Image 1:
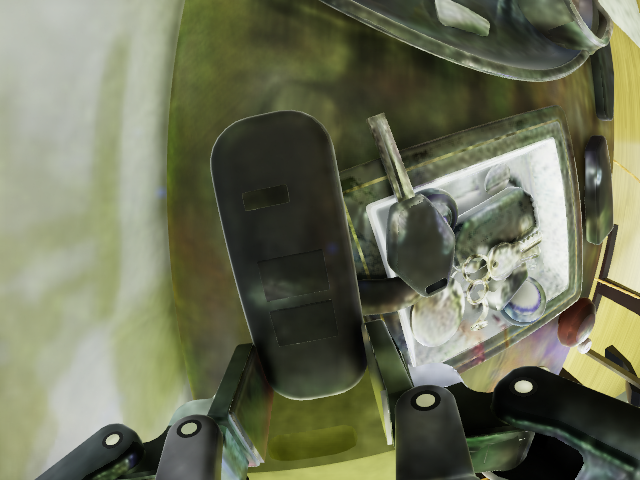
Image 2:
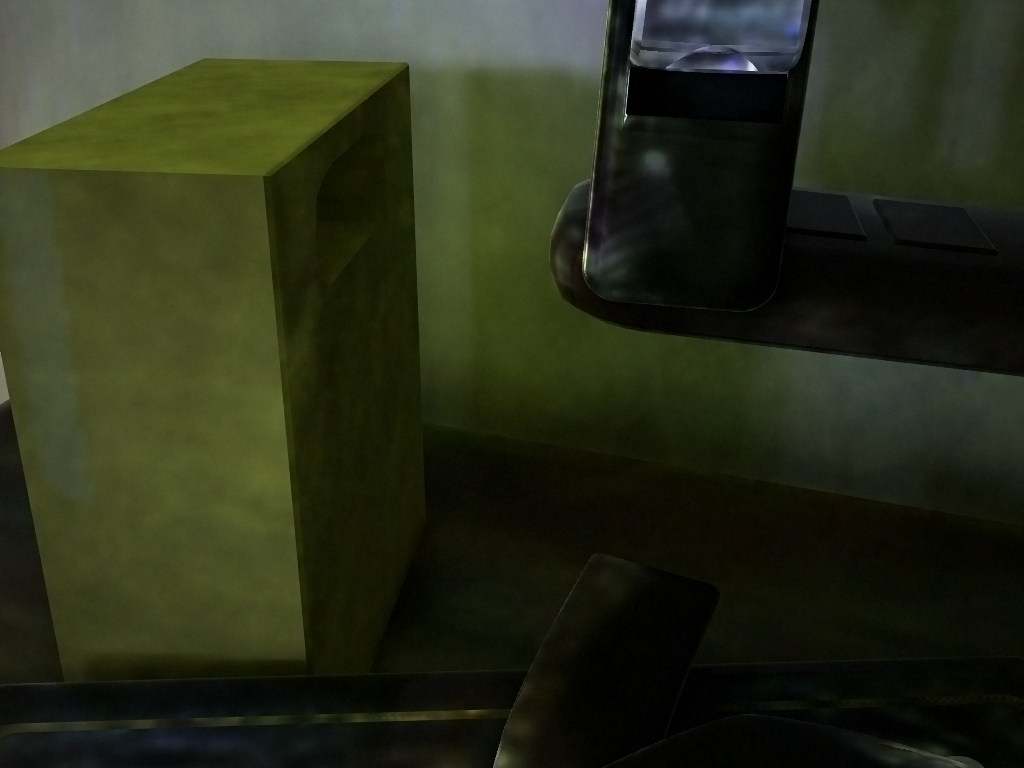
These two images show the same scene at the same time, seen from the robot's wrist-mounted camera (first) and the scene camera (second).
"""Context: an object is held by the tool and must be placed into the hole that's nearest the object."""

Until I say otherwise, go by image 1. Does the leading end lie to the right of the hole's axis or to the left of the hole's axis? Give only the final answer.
right
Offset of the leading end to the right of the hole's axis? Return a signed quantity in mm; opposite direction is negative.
9.7
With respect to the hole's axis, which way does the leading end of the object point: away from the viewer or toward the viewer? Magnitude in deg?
toward, 4°
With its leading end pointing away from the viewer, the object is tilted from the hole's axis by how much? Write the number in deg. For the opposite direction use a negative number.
-4
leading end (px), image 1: (322, 391)
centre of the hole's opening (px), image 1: (312, 443)
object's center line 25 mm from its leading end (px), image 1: (308, 333)
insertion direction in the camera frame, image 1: [0.18, 0.95, 0.25]
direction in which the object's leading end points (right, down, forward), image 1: [0.19, 0.97, 0.18]
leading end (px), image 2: (553, 234)
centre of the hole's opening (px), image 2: (353, 200)
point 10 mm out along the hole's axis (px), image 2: (423, 202)
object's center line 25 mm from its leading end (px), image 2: (746, 256)
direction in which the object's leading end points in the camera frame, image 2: [-0.99, -0.12, 0.09]
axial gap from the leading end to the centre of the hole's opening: 29.1 mm
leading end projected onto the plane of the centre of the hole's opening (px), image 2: (336, 226)
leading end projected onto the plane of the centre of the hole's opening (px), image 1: (334, 438)
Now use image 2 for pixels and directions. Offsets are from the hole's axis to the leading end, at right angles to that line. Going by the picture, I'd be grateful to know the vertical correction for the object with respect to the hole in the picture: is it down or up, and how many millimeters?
Up, 3.6 mm
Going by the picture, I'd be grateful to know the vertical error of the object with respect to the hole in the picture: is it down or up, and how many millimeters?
Down, 3.6 mm
